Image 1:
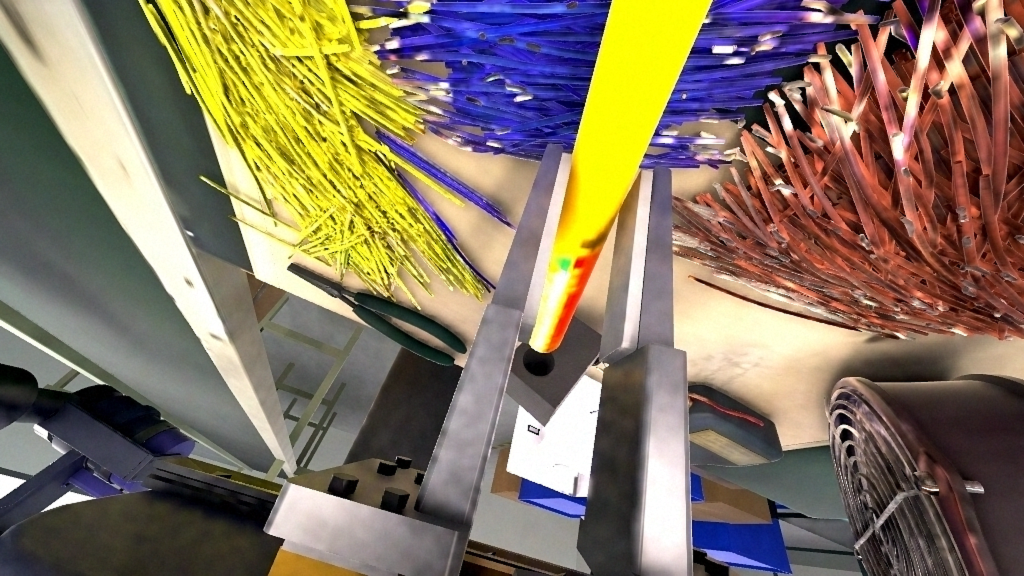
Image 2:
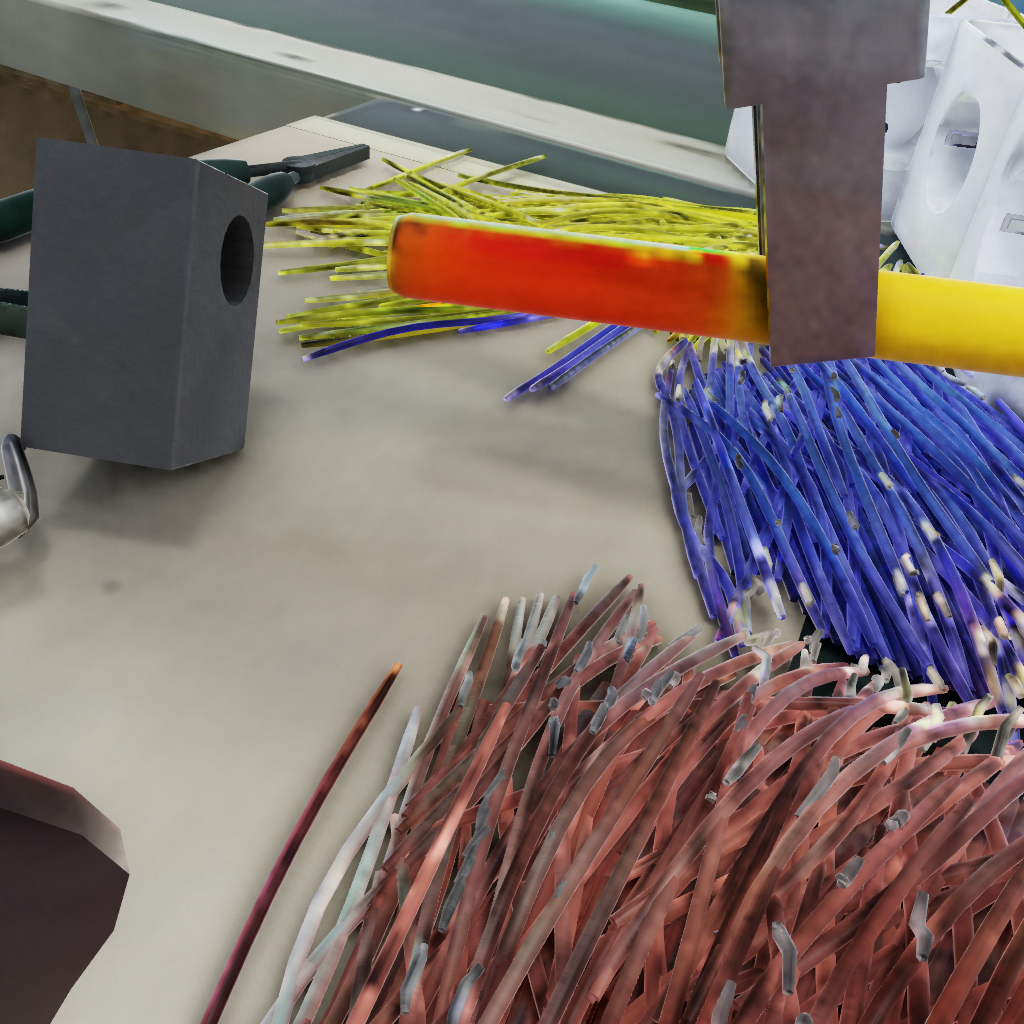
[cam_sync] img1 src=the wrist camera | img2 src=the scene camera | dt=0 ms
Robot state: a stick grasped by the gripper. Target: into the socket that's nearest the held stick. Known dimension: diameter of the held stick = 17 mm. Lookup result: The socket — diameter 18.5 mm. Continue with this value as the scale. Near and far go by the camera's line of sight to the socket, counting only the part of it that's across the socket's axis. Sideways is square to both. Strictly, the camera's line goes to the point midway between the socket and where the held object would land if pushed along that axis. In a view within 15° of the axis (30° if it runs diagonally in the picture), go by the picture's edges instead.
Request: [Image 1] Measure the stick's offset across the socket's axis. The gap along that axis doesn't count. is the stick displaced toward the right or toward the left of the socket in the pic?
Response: toward the left
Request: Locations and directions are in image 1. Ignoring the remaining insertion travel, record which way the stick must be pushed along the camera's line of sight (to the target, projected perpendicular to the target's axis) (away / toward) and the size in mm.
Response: Away, 5.7 mm
